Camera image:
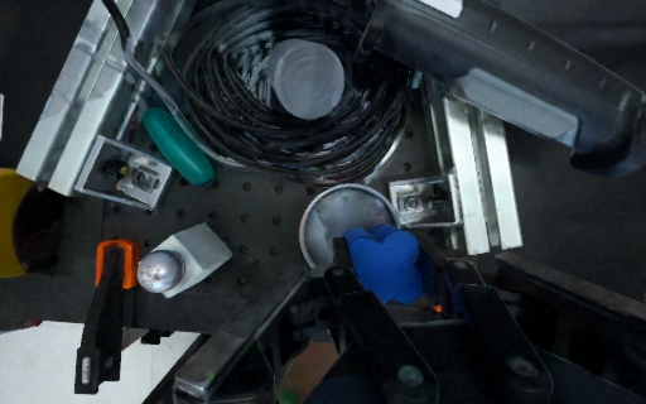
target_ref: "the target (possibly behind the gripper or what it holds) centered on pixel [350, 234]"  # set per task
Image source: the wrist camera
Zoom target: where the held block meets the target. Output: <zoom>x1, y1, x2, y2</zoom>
<zoom>230, 100, 460, 330</zoom>
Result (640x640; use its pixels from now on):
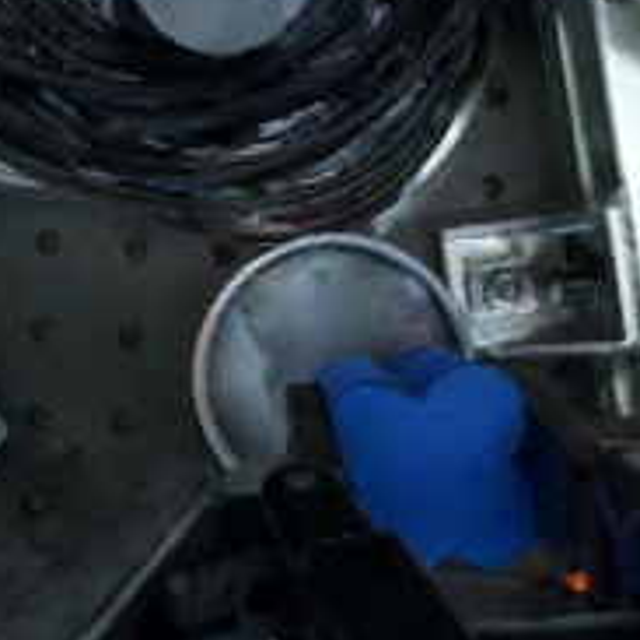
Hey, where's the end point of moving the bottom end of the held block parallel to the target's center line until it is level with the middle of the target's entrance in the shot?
[390, 429]
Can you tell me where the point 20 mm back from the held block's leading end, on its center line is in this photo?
[411, 451]
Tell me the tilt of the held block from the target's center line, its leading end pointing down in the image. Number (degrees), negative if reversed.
+1
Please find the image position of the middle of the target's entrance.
[334, 375]
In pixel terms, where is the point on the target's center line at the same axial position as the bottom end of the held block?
[337, 378]
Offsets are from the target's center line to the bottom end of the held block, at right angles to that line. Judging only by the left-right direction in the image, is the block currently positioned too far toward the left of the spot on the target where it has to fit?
No
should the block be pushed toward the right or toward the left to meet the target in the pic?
toward the left
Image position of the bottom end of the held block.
[393, 433]
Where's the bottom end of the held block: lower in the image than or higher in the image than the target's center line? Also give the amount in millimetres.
12.4 mm lower
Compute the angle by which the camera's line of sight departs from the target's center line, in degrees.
10
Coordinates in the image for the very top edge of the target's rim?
[335, 247]
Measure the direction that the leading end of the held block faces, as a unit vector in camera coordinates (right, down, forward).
[-0.02, -0.01, 1.00]
